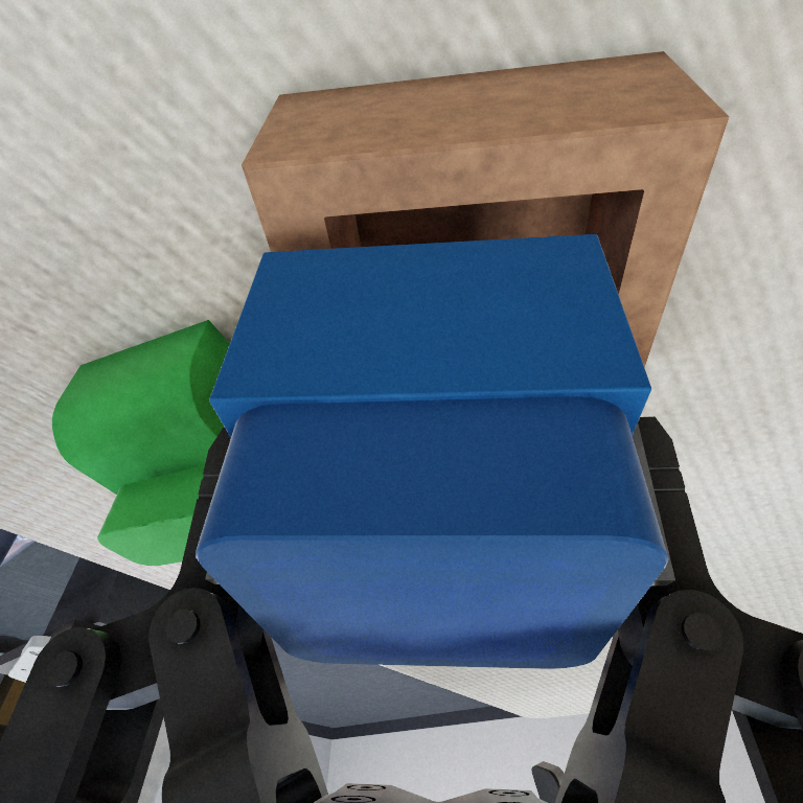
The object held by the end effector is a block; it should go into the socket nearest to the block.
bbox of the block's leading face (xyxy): [262, 234, 598, 441]
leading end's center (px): (432, 360)
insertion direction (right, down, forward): [0.04, -0.75, 0.66]
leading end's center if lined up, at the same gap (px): (482, 362)

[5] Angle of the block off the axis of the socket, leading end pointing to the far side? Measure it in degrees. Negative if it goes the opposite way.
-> -2

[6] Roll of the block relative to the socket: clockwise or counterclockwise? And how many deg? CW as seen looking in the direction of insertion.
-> 1° clockwise
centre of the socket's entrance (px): (478, 325)

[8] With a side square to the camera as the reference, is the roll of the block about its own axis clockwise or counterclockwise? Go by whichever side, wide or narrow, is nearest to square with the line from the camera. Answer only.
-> counterclockwise
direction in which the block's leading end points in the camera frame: [0.04, -0.77, 0.64]

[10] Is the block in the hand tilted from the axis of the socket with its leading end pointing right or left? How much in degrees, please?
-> 1° right
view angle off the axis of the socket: 41°
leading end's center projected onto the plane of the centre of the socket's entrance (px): (432, 324)
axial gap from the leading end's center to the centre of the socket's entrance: 0.0129 m
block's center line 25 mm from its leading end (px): (431, 449)
